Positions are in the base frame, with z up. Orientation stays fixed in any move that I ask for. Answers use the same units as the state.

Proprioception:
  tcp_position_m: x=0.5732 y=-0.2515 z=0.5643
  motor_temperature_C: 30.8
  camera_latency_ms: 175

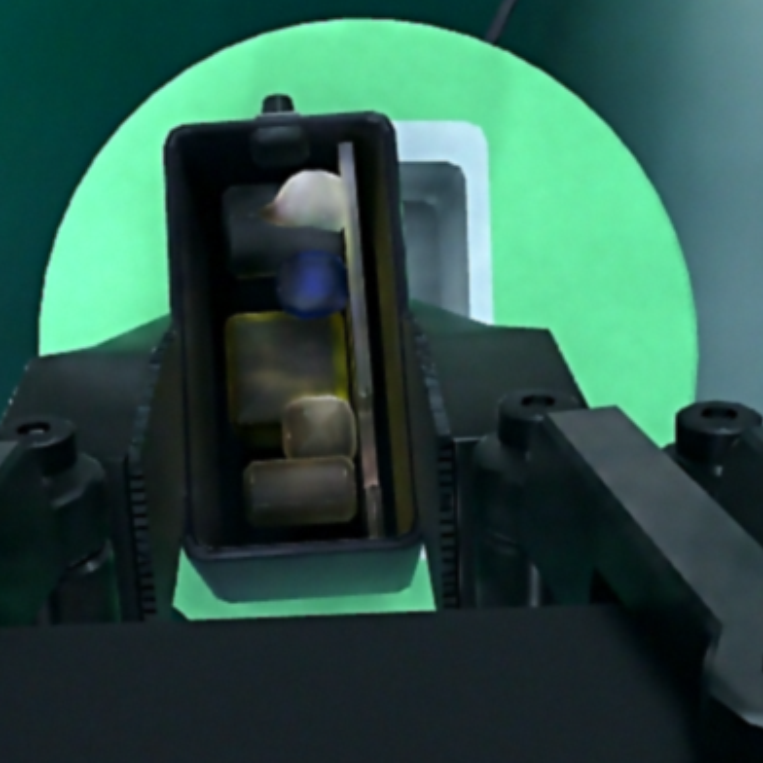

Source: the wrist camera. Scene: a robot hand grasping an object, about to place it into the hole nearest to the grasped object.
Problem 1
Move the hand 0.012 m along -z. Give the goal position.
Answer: x=0.5732 y=-0.2515 z=0.5523
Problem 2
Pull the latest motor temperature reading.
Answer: 30.8 C
